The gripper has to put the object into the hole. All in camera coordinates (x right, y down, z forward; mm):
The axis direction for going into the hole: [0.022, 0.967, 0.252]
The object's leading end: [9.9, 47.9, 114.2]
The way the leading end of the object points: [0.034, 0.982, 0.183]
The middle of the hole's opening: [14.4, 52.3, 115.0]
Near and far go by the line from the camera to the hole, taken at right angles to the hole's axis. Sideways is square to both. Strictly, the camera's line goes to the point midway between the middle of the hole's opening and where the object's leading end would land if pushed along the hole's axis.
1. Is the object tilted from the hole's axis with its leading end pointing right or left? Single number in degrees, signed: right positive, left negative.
1.2

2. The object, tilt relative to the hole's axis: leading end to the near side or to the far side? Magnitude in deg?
3.9° to the near side

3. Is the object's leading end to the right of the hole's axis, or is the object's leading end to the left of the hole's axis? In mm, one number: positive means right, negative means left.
-4.5
